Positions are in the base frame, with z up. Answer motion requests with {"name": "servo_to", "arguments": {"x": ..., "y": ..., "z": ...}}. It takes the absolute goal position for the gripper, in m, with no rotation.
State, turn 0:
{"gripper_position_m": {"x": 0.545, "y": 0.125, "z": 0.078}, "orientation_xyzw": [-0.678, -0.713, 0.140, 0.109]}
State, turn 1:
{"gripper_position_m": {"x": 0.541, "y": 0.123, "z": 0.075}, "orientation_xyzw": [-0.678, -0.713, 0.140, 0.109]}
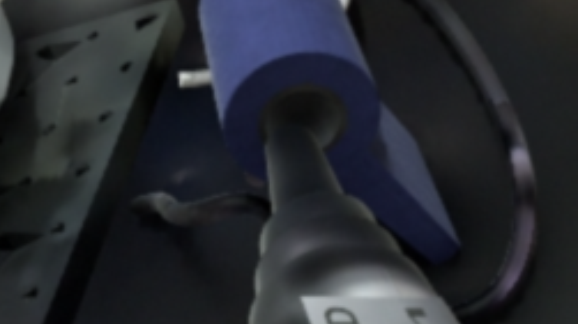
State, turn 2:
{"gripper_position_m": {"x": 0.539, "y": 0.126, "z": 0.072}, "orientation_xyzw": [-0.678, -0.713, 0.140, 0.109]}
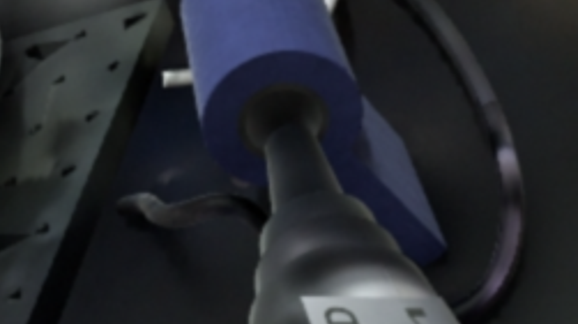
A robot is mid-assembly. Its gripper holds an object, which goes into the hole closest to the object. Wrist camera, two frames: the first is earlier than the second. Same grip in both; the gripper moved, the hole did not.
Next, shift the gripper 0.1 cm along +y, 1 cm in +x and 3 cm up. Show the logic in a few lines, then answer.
Now at {"x": 0.539, "y": 0.126, "z": 0.072}
Move by {"x": 0.010, "y": 0.001, "z": 0.030}
x: 0.539 + 0.010 = 0.549
y: 0.126 + 0.001 = 0.127
z: 0.072 + 0.030 = 0.102
=> {"name": "servo_to", "arguments": {"x": 0.549, "y": 0.127, "z": 0.102}}
